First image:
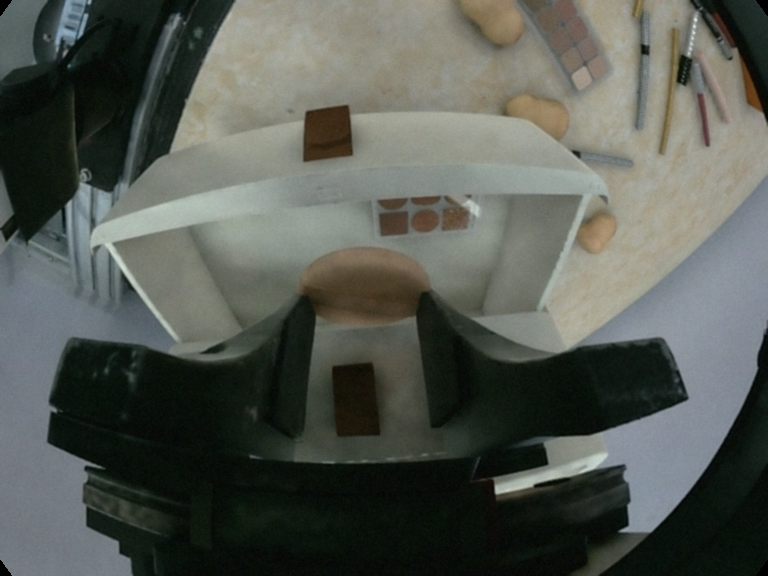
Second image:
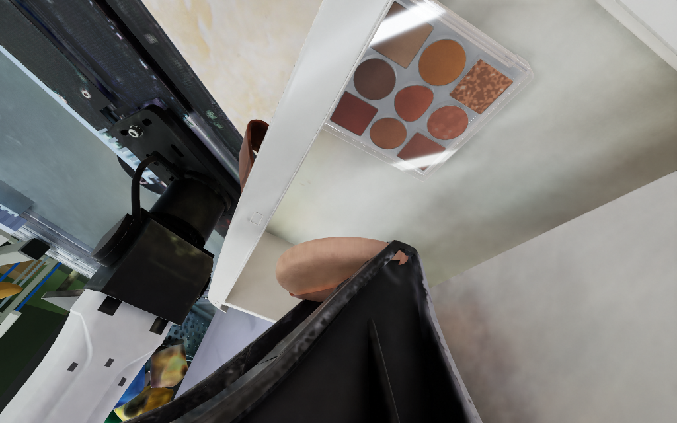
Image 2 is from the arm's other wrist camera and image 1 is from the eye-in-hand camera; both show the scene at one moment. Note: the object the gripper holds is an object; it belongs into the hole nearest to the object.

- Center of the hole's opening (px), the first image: (343, 278)
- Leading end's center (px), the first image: (365, 283)
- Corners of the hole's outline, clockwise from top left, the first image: (111, 242), (583, 194), (536, 309), (181, 340)
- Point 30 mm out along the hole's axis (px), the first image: (344, 328)
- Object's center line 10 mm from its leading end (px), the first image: (365, 303)
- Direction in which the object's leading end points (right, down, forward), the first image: [-0.04, -0.86, 0.51]
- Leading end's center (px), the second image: (347, 265)
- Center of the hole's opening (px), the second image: (351, 259)
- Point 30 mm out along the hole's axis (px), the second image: (340, 321)
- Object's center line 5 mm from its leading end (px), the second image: (347, 276)
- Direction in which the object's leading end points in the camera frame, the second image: [0.02, -0.84, 0.54]
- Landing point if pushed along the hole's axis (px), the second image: (351, 245)
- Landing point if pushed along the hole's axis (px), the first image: (364, 267)
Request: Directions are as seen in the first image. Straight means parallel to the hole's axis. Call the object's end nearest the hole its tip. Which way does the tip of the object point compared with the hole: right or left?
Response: Right
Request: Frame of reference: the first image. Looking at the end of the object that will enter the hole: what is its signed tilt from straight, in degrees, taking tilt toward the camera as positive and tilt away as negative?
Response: 12°
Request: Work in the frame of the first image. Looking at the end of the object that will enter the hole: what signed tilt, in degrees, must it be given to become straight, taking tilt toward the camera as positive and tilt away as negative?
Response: -12°
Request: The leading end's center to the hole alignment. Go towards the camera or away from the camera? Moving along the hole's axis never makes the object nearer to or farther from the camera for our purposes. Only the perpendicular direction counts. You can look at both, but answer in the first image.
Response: Away
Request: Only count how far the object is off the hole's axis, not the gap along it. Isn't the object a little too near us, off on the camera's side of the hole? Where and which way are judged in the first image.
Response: Yes
